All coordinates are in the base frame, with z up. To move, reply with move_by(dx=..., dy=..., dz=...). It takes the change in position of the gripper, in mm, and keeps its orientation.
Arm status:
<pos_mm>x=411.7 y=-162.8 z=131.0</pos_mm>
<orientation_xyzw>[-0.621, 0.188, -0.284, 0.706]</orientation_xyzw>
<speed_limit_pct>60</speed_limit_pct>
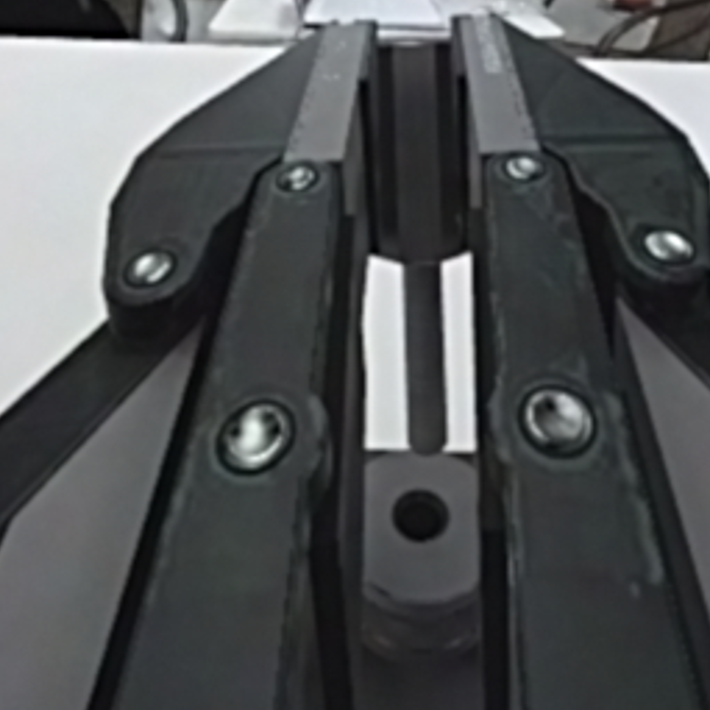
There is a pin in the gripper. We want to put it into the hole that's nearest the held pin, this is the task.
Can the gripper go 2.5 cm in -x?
move_by(dx=-25.0, dy=0.0, dz=0.0)
